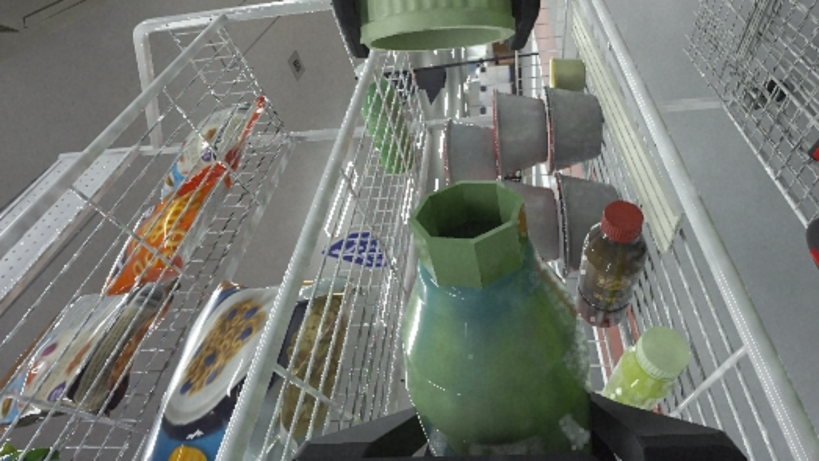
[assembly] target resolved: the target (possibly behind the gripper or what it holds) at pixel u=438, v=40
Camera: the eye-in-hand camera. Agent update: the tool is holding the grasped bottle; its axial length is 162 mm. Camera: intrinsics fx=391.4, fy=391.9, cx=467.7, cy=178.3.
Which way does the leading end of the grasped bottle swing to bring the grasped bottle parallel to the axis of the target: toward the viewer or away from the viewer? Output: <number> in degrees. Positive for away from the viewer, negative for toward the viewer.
17
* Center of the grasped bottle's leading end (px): (466, 207)
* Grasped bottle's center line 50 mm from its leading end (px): (494, 350)
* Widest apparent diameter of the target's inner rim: 136 px
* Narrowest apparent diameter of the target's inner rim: 21 px
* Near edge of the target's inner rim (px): (435, 27)
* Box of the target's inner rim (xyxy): [370, 26, 505, 50]
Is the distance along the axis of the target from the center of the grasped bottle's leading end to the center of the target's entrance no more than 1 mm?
No
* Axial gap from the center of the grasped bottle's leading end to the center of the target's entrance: 36.9 mm
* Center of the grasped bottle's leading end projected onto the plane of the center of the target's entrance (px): (450, 39)
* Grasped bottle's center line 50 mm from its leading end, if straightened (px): (484, 395)
